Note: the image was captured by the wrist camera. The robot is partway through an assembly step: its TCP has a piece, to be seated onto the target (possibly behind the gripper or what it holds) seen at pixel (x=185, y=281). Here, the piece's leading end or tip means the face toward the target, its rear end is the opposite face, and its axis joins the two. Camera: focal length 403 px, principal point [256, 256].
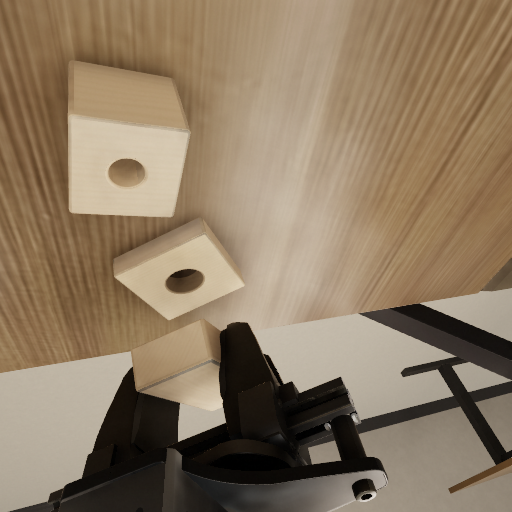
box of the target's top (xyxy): [111, 231, 246, 321]
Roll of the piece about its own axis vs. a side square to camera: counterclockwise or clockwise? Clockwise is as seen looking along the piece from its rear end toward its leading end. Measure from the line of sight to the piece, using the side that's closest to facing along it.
counterclockwise
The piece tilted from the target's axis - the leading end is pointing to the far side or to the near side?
near side
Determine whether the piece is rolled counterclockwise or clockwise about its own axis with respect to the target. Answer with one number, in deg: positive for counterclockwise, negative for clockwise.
1
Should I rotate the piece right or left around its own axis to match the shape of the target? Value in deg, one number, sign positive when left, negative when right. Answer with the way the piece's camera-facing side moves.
-1
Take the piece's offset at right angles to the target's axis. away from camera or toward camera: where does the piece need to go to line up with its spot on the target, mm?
toward camera, 5.1 mm
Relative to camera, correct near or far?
Near
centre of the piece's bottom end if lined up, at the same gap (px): [199, 347]
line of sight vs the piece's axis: 68°
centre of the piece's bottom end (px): [202, 352]
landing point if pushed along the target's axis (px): [188, 287]
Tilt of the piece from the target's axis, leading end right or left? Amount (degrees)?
left, 1°
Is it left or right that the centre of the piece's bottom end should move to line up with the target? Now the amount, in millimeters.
left, 0.8 mm
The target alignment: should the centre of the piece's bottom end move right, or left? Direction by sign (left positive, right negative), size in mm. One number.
0.8
